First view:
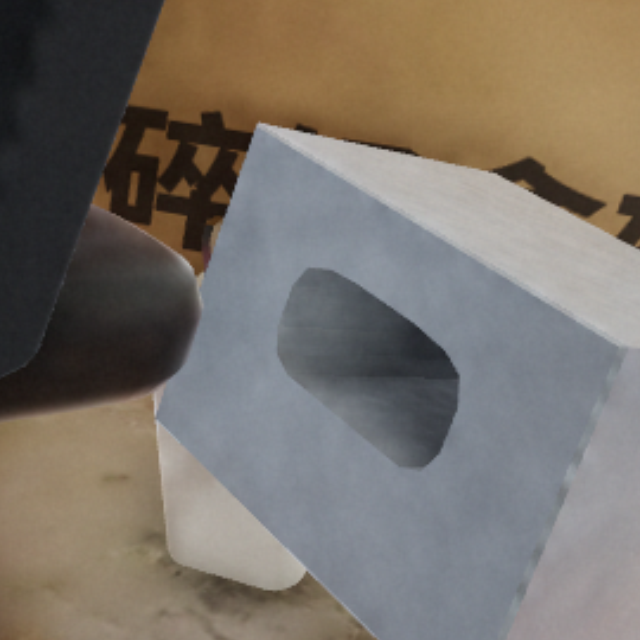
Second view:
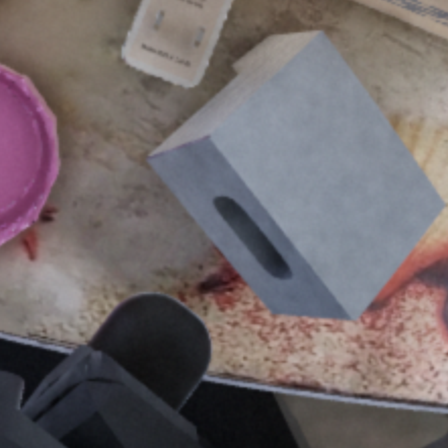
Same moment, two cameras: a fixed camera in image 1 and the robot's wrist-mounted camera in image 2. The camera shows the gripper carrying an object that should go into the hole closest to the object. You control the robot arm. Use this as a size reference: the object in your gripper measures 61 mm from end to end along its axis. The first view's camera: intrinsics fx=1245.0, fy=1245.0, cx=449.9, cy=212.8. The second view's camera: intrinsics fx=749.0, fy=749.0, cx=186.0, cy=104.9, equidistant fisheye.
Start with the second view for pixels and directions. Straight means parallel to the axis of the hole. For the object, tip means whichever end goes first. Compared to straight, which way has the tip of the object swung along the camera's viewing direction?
Toward the camera
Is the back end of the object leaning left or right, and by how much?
Right, 8°
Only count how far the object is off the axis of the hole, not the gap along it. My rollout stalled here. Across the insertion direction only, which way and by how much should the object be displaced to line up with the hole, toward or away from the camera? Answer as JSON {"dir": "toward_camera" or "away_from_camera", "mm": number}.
{"dir": "away_from_camera", "mm": 7}
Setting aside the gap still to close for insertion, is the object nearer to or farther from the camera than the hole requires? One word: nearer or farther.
nearer
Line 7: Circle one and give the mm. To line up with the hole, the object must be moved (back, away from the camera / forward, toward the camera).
Back, away from the camera, 7 mm
